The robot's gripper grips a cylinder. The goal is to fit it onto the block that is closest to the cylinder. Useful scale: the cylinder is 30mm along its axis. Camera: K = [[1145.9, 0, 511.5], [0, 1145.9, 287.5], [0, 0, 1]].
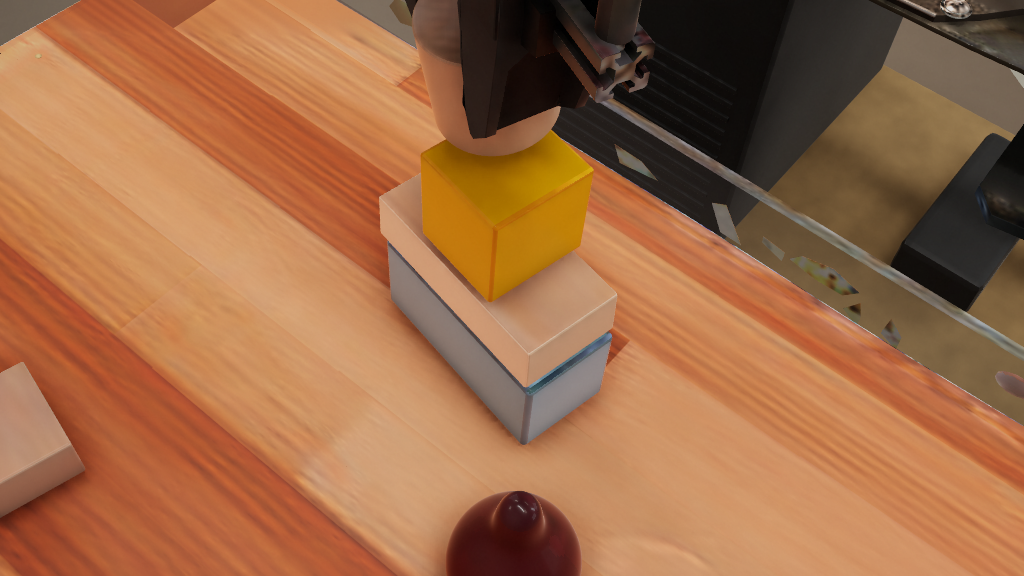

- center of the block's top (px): (507, 160)
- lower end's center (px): (497, 106)
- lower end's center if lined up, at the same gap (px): (508, 144)
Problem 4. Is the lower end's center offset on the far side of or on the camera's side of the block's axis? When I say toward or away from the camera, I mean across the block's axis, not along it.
far side
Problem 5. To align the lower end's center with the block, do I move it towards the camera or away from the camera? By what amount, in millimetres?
towards, 11.3 mm
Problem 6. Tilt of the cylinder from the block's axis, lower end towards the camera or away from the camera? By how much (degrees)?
away, 4.5°
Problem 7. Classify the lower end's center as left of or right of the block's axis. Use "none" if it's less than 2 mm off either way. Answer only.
left
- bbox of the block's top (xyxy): [417, 96, 596, 230]
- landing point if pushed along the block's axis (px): (496, 123)
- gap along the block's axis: 5.4 mm
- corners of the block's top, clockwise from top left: (417, 152), (517, 96), (596, 168), (495, 230)
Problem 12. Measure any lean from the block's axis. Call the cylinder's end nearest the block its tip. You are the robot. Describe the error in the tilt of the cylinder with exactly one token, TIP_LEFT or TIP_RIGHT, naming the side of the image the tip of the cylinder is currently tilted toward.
TIP_RIGHT
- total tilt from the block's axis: 9.5°
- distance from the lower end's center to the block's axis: 11.7 mm
